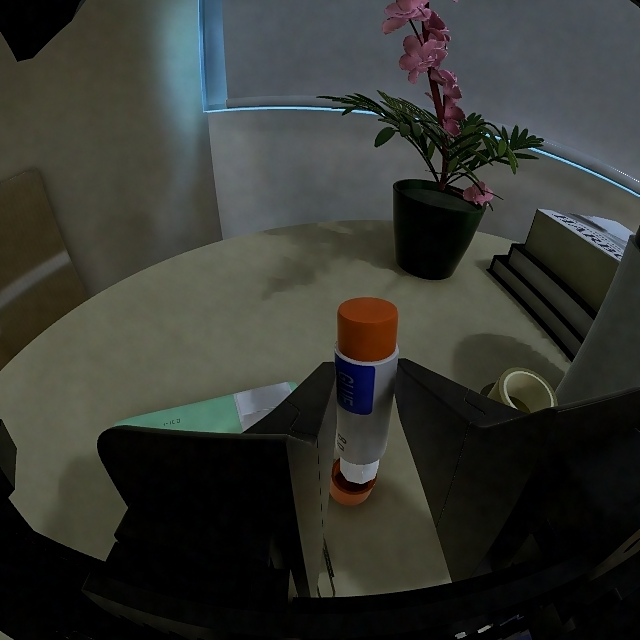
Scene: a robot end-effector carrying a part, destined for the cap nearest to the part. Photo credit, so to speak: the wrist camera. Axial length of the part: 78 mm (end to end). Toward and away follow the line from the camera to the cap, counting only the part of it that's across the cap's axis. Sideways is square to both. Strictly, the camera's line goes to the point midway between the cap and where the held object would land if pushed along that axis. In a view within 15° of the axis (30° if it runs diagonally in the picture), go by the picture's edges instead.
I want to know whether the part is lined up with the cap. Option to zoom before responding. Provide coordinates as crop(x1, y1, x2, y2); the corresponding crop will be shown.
crop(280, 370, 430, 520)
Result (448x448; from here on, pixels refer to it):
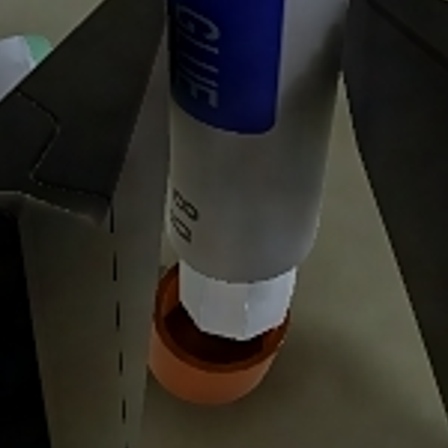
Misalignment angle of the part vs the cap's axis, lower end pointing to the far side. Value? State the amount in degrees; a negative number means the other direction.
-11
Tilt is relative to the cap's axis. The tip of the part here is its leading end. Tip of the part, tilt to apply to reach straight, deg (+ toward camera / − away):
-11°
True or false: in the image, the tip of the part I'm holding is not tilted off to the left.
True
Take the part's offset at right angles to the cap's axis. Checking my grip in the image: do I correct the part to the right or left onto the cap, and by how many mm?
Left, 1 mm
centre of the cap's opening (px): [221, 309]
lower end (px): [236, 294]
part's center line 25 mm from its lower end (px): [245, 184]
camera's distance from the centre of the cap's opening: 15.2 cm
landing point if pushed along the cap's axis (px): [231, 310]
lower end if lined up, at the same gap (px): [226, 294]
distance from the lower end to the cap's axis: 0.002 m
